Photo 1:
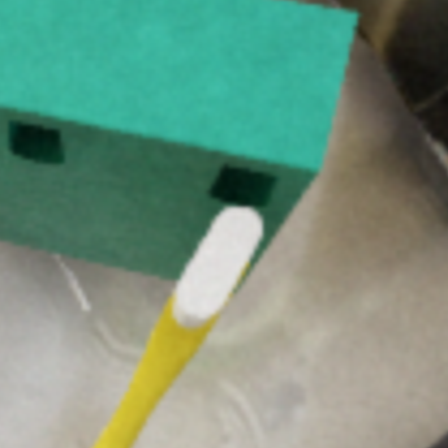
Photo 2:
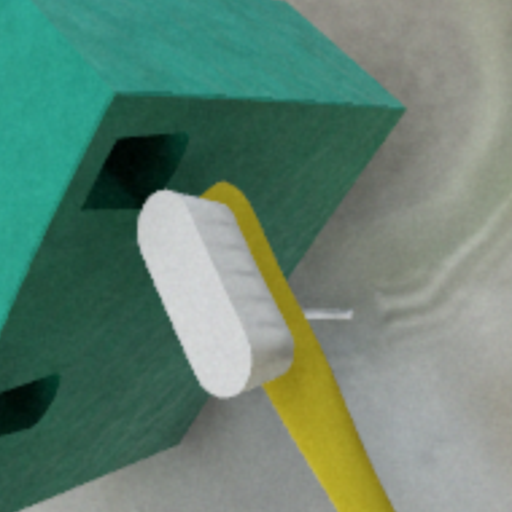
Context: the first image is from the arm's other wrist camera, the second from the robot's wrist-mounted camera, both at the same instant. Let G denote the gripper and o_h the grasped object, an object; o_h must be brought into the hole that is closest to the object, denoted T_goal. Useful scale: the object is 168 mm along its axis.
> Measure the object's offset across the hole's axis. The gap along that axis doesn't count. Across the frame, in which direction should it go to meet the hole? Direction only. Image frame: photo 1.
left
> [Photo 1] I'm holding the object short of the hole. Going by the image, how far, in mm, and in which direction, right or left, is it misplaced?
2 mm, right
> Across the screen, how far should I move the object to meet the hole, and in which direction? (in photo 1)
2 mm to the left
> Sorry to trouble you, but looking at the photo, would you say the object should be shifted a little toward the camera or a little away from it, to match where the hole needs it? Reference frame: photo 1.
toward
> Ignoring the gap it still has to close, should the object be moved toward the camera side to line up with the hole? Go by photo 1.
Yes
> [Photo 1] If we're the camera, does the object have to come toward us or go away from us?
toward us
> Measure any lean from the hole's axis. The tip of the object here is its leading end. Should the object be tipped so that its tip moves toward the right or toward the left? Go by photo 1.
Its tip should move toward the left.
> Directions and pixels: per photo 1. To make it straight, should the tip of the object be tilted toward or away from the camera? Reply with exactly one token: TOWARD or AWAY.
TOWARD
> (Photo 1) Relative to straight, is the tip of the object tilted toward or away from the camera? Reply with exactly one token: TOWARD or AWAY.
AWAY
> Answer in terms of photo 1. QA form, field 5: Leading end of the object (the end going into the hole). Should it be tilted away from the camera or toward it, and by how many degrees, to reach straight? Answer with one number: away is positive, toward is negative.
-8.7°
